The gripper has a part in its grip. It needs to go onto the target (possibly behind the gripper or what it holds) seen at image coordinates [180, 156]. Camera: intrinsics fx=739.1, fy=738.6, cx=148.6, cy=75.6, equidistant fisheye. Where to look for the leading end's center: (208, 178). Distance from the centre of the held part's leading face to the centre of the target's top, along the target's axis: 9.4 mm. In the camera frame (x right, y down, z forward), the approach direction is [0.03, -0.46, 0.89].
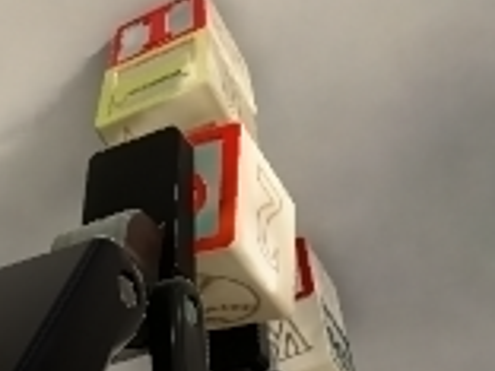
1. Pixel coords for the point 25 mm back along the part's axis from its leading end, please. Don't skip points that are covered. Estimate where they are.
(199, 275)

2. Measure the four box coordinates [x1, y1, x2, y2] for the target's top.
[92, 78, 265, 225]

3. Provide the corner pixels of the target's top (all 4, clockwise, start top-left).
(92, 129), (210, 78), (265, 181), (154, 225)

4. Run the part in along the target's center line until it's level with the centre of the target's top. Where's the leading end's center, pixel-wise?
(206, 154)

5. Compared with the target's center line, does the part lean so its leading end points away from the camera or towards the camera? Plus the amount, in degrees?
Towards, 17 degrees

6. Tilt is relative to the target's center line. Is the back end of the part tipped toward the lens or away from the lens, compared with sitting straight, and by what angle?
Away from the lens, 17°

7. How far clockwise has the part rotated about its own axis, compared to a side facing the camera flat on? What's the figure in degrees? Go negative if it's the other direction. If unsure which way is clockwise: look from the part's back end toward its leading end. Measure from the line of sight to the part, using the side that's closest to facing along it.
-29

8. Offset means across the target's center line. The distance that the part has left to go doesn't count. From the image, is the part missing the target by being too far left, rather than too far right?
No

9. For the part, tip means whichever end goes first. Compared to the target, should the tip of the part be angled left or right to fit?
Left.
